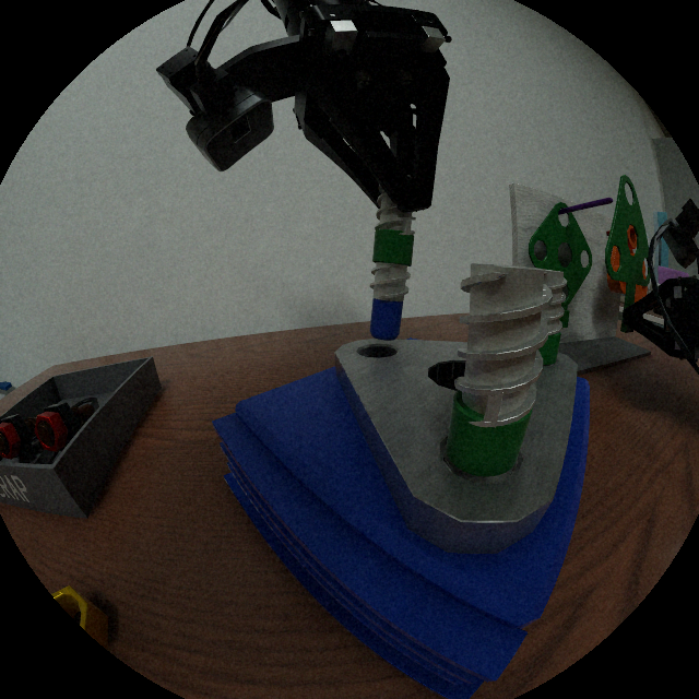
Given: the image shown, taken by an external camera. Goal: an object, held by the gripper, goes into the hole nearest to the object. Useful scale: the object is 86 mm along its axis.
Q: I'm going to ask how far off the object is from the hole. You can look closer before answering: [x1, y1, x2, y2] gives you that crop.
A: [280, 240, 450, 410]
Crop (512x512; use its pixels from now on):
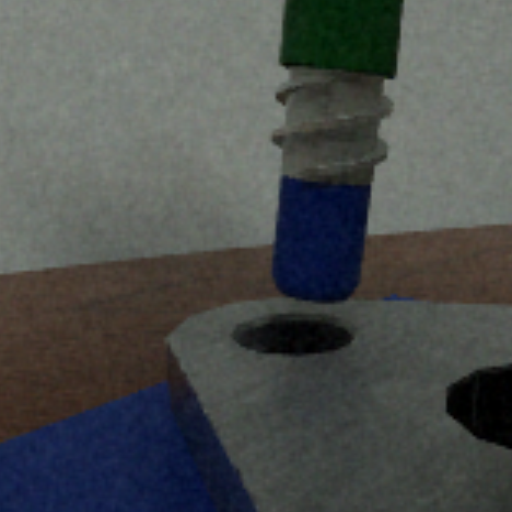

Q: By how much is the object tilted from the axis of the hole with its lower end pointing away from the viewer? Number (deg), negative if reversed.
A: -2
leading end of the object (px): [313, 293]
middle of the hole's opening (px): [295, 332]
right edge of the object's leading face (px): [352, 298]
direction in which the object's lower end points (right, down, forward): [-0.08, 0.95, 0.29]

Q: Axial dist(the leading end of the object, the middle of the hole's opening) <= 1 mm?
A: no
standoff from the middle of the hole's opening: 8 mm
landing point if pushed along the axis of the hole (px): [313, 335]
